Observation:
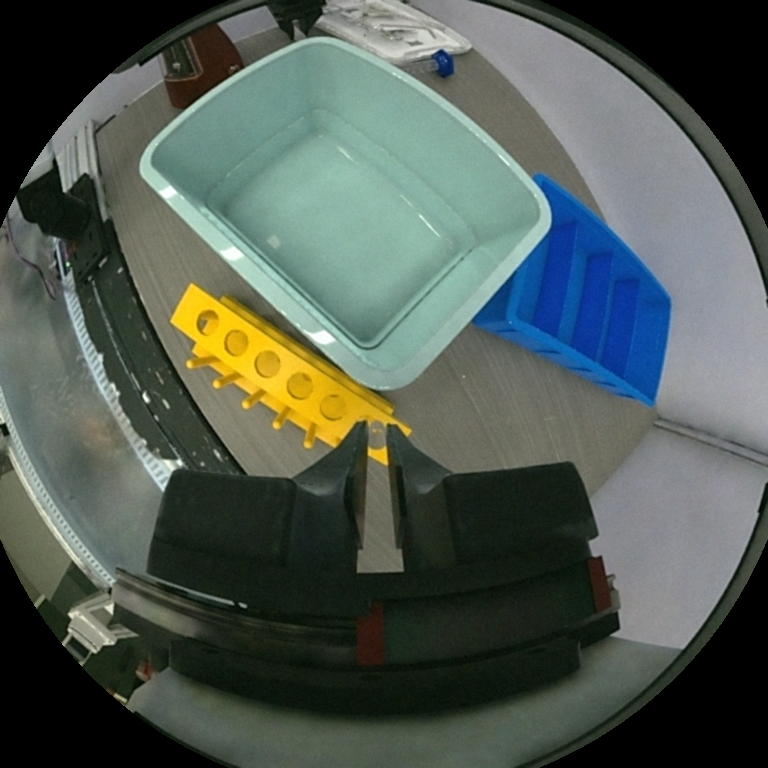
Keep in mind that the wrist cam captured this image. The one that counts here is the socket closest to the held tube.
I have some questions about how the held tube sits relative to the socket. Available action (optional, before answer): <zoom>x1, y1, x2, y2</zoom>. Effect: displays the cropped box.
<zoom>320, 370, 420, 470</zoom>
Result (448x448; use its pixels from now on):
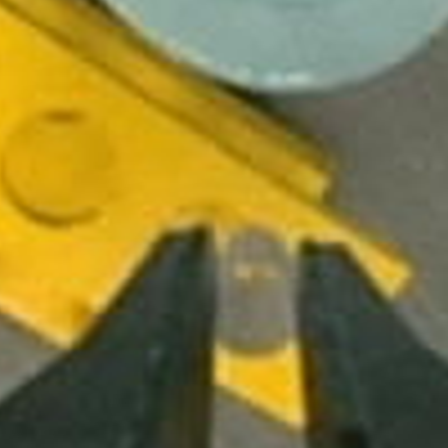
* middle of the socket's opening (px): (206, 260)
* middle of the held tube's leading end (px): (256, 256)
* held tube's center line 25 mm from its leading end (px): (255, 269)
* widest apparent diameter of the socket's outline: 118 px
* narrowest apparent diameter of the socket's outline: 111 px
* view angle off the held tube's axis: 5°
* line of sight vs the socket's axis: 19°
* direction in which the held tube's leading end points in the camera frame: [-0.02, 0.07, 1.00]
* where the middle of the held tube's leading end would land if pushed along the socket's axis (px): (244, 231)
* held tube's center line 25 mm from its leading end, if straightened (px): (278, 305)

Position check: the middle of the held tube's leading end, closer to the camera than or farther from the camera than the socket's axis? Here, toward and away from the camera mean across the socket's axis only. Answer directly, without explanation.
closer

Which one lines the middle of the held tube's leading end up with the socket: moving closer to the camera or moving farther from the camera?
farther

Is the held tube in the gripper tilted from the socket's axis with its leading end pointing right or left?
right

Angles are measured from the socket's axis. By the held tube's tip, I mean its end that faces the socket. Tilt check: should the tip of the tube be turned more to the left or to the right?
left

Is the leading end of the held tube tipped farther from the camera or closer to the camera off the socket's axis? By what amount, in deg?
15° farther

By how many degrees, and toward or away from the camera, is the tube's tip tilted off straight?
15 degrees, away from the camera.
